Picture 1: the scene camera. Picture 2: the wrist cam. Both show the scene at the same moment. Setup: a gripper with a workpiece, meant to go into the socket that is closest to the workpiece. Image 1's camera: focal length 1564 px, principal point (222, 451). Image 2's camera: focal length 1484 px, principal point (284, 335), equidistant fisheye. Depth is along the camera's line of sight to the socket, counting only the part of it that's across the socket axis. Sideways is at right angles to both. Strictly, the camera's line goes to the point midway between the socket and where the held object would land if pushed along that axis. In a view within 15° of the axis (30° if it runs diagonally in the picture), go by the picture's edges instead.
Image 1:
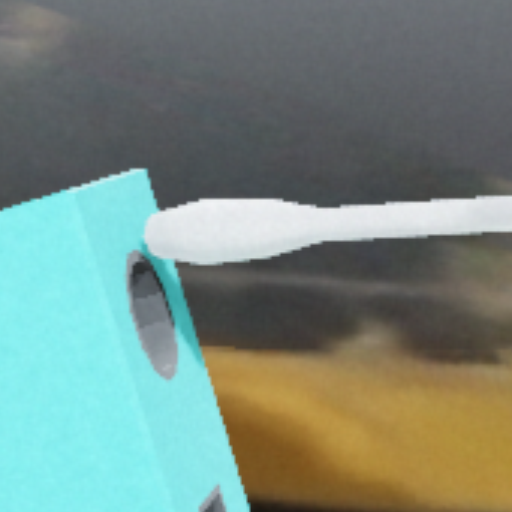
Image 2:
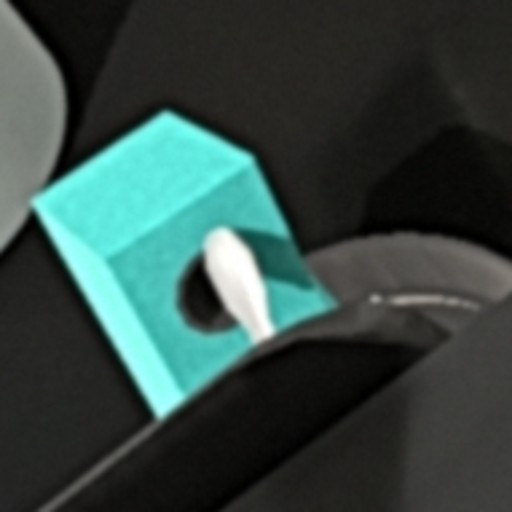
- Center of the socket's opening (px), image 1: (152, 315)
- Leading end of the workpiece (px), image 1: (143, 235)
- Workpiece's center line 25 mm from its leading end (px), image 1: (441, 217)
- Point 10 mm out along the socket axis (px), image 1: (272, 281)
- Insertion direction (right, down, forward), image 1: [-0.93, 0.23, 0.27]
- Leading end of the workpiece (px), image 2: (217, 235)
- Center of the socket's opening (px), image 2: (218, 289)
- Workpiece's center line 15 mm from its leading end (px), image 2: (254, 317)
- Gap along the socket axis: 0.5 mm
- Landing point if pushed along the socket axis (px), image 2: (215, 234)
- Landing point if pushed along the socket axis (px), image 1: (138, 237)

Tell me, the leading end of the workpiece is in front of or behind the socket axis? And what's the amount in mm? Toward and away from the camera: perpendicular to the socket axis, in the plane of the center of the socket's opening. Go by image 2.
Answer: In front, 4.4 mm

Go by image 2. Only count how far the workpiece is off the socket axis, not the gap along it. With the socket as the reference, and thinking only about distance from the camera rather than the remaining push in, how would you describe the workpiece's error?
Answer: Closer to the camera than the target
